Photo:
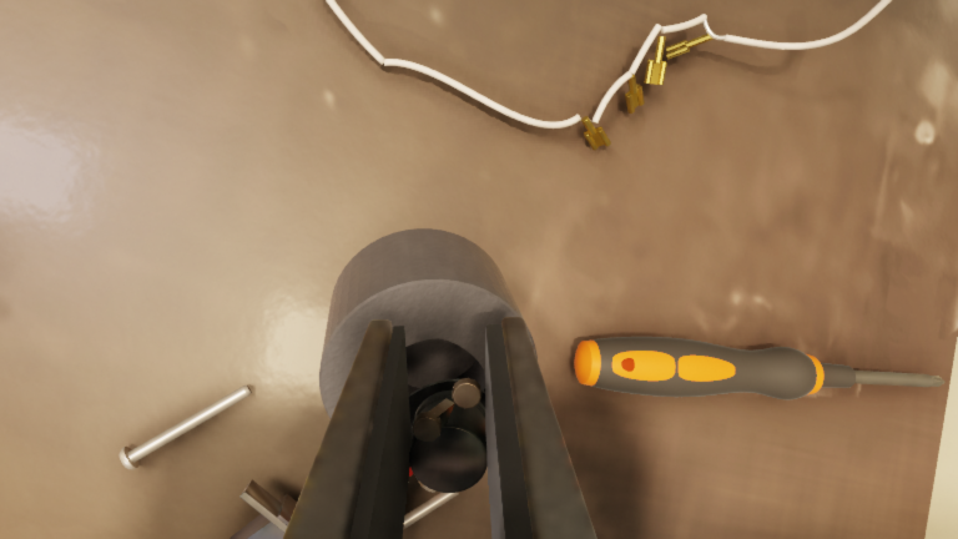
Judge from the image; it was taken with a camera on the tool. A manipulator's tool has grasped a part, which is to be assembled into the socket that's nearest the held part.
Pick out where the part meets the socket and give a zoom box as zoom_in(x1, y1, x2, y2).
zoom_in(290, 280, 540, 530)
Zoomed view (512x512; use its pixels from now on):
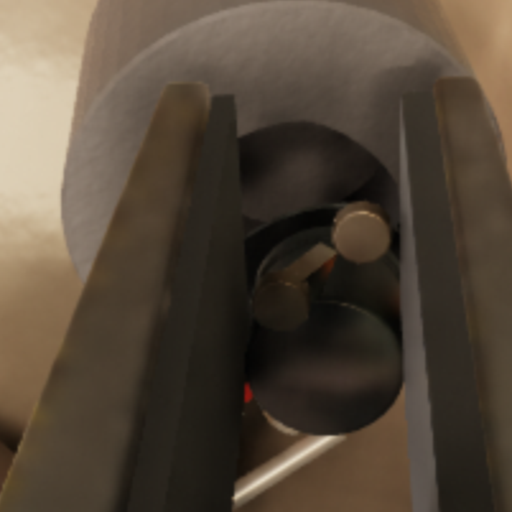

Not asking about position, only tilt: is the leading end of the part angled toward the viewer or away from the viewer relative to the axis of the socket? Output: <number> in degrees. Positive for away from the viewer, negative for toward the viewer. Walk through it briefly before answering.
If it were straight, the part would be seen about 38° from end-on
It's seen about 31° from end-on
Its back end leans 38 - 31 = 7° toward the viewer, so its leading end points away from the viewer
So: 7

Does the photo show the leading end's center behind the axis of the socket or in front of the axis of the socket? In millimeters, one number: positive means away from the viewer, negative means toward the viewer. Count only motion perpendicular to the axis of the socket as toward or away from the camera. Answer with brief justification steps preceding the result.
Leading end at x=332, y=291, socket at x=290, y=206
Gap along the axis ≈ 12.6 mm
Pushed straight in, it lands at x=319, y=223
Its miss has a component of 21.9 px away from the viewer
Scale that way ≈ 7.32 px/mm
Offset = 21.9 / 7.32 = 3.0 mm
So: 3.0

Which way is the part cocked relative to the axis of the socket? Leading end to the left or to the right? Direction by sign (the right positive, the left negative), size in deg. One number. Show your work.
Leading end at x=332, y=291
20 mm back along its center line: x=321, y=409
If it were straight, that would be at x=357, y=428
The difference has a component of 32.3 px to the left
At about 11.12 px/mm, that's 32.3 / 11.12 = 2.9 mm
Its back end leans asin(2.9 / 20) = 8° that way, so its leading end points to the right
So: 8

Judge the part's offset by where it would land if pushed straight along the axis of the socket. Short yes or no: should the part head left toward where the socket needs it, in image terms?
Yes

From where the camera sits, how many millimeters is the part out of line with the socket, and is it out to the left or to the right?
2.9 mm, to the right

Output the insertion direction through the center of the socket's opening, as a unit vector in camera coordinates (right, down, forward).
[-0.16, -0.39, 0.91]

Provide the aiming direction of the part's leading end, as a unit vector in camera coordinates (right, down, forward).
[0.00, -0.29, 0.96]
